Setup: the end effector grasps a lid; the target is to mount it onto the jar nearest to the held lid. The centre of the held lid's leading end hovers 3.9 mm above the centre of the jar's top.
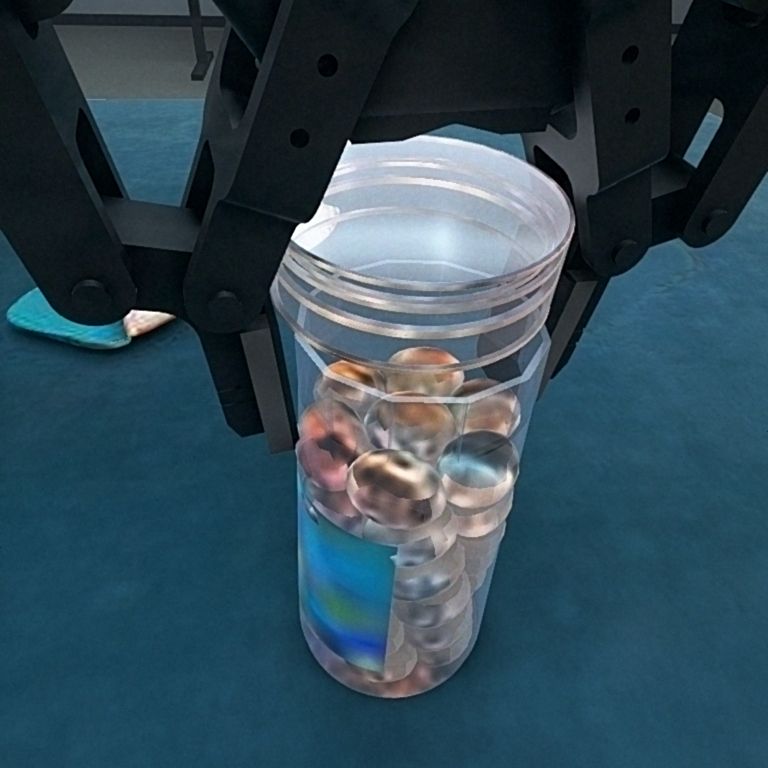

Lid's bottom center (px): (410, 280)
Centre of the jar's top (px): (421, 320)
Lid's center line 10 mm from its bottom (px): (414, 235)
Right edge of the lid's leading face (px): (548, 291)
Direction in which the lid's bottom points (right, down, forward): [-0.04, 0.71, 0.70]
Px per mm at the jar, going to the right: 5.2
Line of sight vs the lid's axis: 55°
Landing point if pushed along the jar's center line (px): (408, 296)
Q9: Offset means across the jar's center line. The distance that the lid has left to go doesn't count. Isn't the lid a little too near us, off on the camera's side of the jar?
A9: No
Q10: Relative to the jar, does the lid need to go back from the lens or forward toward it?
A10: Forward toward the lens, 8.1 mm.
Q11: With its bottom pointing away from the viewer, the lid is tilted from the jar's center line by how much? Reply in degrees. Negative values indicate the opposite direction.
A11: 5
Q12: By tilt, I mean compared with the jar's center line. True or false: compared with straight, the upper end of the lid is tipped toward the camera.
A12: True
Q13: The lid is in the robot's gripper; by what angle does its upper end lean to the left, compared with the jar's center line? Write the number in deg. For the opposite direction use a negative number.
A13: -1
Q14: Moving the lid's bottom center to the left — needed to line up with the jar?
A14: No
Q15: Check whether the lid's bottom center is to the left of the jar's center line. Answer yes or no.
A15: Yes
